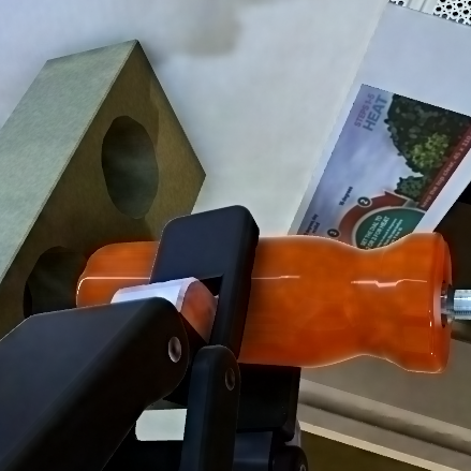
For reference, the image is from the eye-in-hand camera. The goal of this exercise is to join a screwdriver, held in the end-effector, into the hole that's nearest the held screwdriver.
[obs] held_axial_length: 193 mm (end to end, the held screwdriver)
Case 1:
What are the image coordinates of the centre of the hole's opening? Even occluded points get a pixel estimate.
(64, 305)
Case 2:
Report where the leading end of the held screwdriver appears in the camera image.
(102, 298)
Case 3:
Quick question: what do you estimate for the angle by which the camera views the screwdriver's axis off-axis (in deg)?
53 degrees
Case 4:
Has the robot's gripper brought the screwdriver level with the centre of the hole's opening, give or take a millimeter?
no
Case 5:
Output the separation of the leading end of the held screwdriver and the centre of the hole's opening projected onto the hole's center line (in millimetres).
6.2 mm
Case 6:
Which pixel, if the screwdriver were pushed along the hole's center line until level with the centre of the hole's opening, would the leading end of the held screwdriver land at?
(84, 298)
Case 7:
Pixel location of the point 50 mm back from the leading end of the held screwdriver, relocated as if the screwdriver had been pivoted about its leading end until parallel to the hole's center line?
(278, 298)
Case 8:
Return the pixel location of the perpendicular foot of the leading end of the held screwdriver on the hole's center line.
(83, 305)
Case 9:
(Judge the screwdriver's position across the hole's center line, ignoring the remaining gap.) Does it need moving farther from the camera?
No.
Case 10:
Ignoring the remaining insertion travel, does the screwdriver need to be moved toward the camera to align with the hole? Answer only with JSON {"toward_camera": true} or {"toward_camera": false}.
{"toward_camera": true}
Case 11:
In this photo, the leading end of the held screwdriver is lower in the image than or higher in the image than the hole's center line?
higher
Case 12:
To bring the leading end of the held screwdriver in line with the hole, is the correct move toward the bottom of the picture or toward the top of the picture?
down
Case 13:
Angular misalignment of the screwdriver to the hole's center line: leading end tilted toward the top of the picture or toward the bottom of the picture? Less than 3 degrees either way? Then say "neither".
neither
